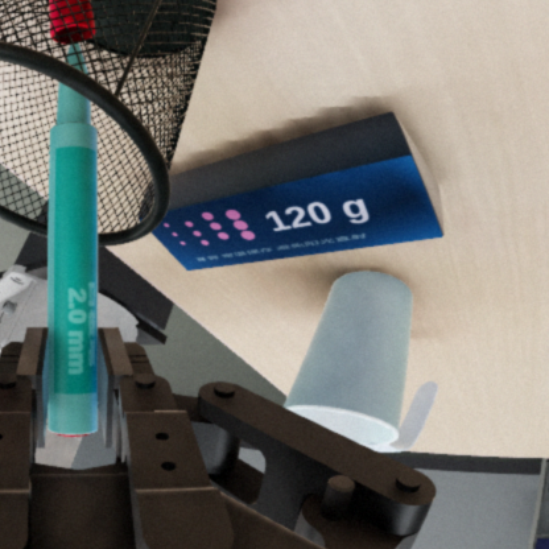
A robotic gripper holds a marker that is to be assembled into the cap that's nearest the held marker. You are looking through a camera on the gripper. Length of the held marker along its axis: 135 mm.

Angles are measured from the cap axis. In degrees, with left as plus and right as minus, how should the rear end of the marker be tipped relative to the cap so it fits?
-5.5°

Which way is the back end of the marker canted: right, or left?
It's canted left.

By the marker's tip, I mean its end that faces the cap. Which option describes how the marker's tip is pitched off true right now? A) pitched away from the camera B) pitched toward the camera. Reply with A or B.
A
